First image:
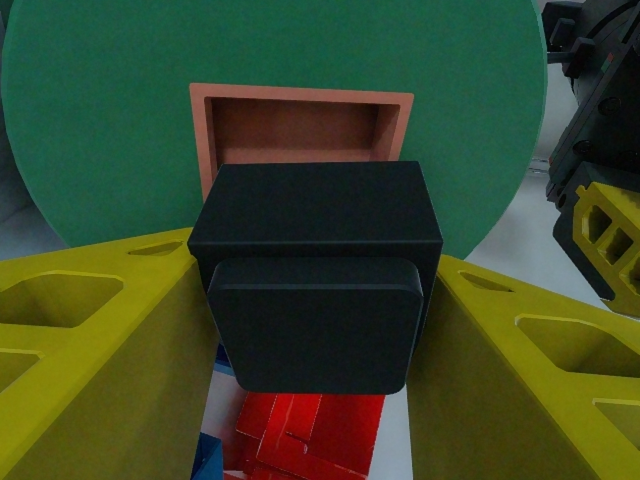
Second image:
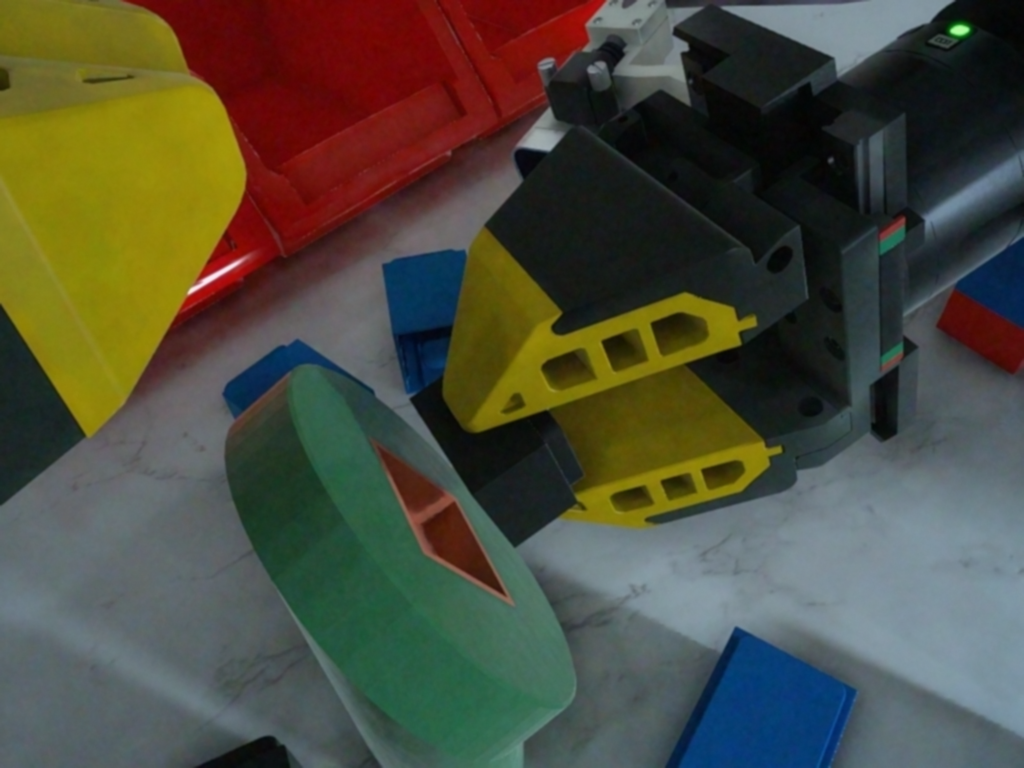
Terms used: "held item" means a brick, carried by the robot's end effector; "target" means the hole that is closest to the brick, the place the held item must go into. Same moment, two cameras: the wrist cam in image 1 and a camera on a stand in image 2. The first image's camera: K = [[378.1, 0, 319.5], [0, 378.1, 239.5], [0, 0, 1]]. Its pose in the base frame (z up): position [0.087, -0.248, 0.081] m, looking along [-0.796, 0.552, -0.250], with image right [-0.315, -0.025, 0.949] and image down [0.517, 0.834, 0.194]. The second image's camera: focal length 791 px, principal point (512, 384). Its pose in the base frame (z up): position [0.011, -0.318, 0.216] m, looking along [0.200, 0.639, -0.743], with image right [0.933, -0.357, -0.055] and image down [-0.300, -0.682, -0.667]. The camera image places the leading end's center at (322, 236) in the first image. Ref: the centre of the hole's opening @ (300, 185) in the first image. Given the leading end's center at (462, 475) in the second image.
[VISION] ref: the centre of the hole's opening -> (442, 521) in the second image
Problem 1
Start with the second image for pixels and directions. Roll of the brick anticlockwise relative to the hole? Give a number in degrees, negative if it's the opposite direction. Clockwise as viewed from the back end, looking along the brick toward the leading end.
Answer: 8
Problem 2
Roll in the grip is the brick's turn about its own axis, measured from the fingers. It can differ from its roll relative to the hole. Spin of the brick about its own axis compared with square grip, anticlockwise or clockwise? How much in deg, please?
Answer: anticlockwise, 7°
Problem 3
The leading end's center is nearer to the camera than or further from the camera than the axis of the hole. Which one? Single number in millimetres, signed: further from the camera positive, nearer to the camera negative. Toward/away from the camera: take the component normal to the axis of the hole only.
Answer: 0.4
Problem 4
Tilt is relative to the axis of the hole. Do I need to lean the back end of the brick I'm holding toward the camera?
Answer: Yes.
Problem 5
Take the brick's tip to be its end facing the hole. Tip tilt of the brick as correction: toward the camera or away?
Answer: As correction, the tip should be tilted 9° away from the camera.
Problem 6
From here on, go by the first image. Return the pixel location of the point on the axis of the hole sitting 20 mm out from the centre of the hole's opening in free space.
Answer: (314, 253)
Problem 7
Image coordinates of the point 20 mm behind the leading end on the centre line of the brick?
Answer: (318, 326)
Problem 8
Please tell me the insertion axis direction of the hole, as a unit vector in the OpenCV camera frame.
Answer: [-0.14, -0.64, 0.75]
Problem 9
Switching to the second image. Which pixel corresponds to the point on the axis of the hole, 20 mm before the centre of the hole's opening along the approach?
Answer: (506, 467)
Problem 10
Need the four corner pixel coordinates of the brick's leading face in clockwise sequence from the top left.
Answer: (407, 397), (455, 458), (514, 549), (471, 496)
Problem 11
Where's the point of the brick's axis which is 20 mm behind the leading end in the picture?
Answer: (531, 426)
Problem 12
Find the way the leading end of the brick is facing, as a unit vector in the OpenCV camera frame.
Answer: [-0.82, 0.57, -0.07]
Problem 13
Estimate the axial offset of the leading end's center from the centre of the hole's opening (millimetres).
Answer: 10.8 mm
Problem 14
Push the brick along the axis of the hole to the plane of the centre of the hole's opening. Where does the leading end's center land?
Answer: (428, 504)
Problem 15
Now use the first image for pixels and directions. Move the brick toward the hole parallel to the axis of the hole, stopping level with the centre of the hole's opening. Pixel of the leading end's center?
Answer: (314, 203)
